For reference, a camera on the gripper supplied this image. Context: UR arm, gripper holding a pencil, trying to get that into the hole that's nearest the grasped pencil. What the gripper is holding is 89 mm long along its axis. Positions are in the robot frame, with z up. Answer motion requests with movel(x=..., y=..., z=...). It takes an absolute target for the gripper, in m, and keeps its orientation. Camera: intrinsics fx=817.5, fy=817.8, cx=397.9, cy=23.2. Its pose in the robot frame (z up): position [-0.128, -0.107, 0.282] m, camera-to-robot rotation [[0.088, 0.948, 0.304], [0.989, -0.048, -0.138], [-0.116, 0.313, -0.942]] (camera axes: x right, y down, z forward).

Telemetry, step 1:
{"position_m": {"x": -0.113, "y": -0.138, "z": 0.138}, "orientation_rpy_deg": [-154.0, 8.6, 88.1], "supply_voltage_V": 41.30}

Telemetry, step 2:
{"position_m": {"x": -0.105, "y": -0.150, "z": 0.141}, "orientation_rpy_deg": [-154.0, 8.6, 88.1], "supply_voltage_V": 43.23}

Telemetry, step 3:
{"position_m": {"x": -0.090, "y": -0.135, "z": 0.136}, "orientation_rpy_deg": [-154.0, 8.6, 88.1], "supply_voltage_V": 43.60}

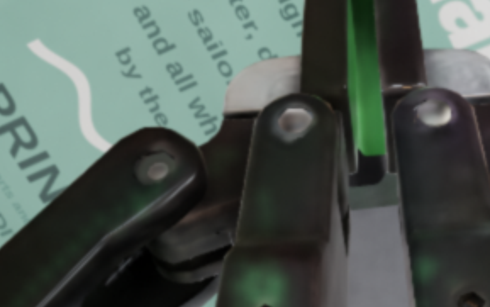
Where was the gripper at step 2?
{"x": -0.105, "y": -0.150, "z": 0.141}

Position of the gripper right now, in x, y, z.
{"x": -0.090, "y": -0.135, "z": 0.136}

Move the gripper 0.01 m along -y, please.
movel(x=-0.090, y=-0.145, z=0.136)
